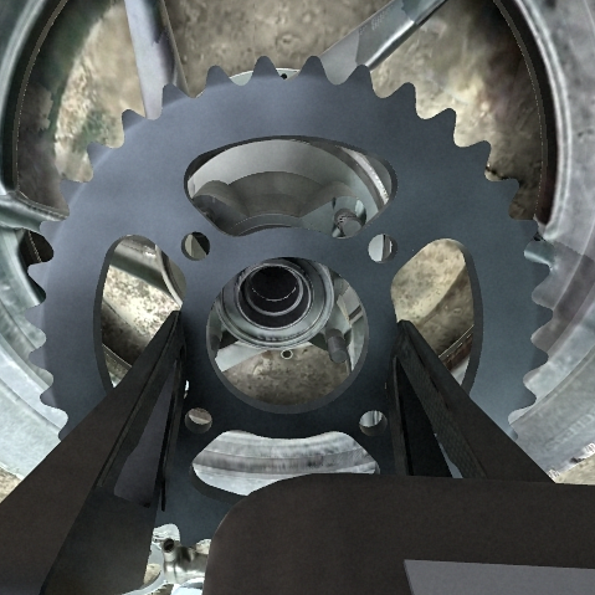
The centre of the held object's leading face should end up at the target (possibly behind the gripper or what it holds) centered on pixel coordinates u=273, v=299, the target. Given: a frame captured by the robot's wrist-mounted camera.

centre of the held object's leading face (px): [286, 332]
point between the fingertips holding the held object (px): [287, 327]
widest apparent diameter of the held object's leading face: 507 px
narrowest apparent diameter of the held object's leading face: 489 px
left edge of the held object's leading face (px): [35, 337]
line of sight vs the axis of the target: 28 degrees
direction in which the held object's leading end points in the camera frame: [0.01, -0.13, 0.99]
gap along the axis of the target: 26.7 mm
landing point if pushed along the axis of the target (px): [284, 299]

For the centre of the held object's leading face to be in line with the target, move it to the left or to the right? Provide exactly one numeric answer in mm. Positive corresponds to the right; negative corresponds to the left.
-5.1

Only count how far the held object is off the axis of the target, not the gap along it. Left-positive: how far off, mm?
-5.1 mm

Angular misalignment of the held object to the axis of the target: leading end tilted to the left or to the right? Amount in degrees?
left, 1 degree

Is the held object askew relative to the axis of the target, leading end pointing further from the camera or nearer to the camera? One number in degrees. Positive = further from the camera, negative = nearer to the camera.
15

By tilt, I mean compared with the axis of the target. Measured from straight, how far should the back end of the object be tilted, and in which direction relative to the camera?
15°, away from the camera
